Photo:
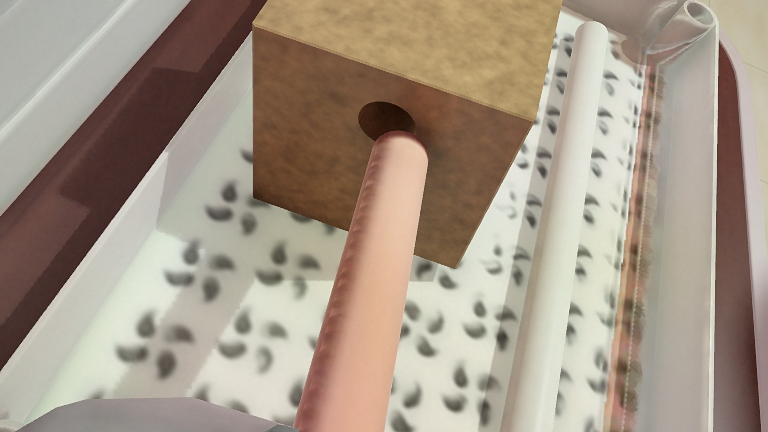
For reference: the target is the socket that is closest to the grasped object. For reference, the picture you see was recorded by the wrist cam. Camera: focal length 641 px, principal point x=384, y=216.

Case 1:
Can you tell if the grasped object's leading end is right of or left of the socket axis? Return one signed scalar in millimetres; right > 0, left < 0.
6.3
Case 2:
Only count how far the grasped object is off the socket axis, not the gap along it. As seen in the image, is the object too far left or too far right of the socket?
Too far right
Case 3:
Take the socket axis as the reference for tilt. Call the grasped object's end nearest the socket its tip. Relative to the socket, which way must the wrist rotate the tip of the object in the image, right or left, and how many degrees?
Right, 5 degrees
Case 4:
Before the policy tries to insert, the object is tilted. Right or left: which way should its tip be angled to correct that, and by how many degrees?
Right, 5 degrees
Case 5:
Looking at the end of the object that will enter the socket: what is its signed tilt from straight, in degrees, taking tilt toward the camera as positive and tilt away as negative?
-15°
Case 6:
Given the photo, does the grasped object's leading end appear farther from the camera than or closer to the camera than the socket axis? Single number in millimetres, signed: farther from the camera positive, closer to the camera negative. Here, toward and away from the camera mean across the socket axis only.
2.9
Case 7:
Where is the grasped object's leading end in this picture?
x=400, y=155
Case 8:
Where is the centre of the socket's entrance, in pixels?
x=387, y=124
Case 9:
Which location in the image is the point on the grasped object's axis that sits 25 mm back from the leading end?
x=387, y=214
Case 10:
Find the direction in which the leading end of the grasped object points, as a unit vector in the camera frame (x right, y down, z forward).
[0.15, -0.64, 0.76]
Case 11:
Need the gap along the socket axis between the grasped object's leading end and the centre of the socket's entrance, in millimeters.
5.6
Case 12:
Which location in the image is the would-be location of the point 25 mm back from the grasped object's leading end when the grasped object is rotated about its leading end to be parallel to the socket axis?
x=372, y=227
